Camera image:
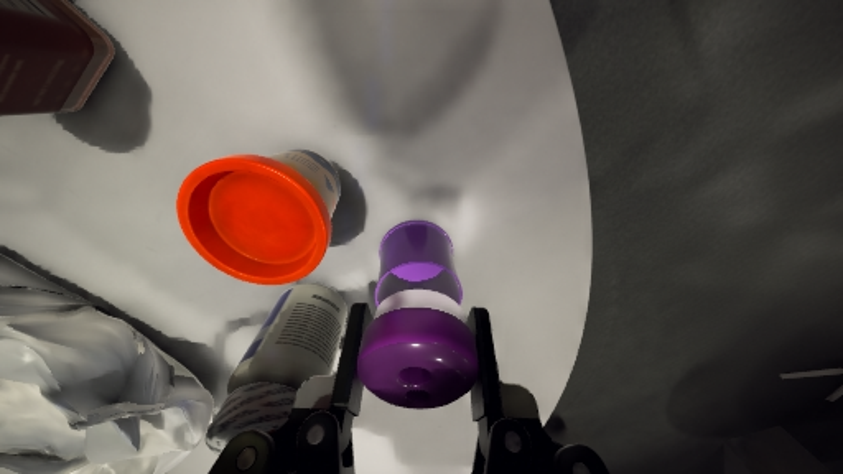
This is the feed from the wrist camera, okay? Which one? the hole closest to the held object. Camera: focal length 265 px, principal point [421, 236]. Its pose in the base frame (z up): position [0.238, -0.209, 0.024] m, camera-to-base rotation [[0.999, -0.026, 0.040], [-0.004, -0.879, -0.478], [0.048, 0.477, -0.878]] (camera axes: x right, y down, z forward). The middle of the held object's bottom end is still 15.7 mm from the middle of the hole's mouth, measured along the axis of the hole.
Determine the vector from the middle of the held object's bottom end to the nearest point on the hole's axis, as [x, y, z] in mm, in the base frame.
[0.3, -0.1, 0.0]

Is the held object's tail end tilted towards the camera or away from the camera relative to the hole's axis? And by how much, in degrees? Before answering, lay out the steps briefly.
If it were straight, the held object would be seen about 46° from end-on
It's seen about 52° from end-on
Its tail end leans 52 - 46 = 6° away from the camera, so its leading end points towards the camera
Answer: 6 degrees away

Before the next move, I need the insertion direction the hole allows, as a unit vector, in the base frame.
[0.00, 0.00, -1.00]

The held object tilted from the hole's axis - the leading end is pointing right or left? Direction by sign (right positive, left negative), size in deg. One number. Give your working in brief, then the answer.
Leading end at [419, 321]
20 mm back along its center line: [417, 364]
If it were straight, that would be at [421, 361]
The difference has a component of 4.4 px left
At about 2.63 px/mm, that's 4.4 / 2.63 = 1.7 mm
Its tail end leans asin(1.7 / 20) = 5° that way, so its leading end points right
Answer: 5

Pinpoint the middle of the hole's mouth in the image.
[419, 297]

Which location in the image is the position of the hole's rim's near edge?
[417, 263]

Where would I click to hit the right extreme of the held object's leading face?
[464, 321]

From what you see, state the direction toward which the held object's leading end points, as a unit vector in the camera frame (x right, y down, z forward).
[0.03, -0.56, 0.83]

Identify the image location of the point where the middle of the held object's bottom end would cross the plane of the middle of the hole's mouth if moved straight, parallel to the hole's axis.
[418, 297]
